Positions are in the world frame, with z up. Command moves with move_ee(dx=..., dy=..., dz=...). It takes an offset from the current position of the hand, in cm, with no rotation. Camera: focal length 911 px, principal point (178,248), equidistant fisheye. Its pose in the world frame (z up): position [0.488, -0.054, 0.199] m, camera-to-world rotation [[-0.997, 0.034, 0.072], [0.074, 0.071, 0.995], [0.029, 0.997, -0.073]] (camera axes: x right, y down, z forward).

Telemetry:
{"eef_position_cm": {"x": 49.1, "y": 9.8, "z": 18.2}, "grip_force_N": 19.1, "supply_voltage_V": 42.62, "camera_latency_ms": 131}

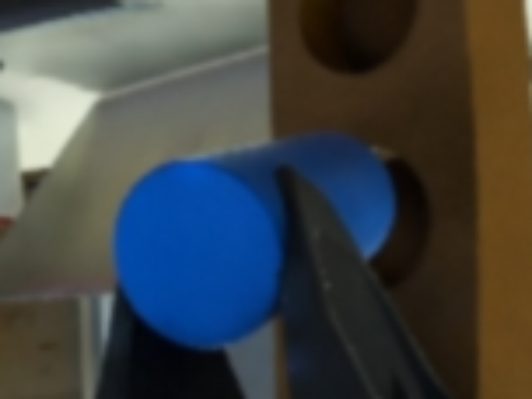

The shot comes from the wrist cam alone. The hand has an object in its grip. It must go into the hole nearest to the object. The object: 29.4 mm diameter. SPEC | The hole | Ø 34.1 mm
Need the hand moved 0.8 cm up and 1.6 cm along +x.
move_ee(dx=1.6, dy=0.0, dz=0.8)
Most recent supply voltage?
42.62 V
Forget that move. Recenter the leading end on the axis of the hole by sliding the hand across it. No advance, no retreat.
move_ee(dx=0.3, dy=0.3, dz=0.3)
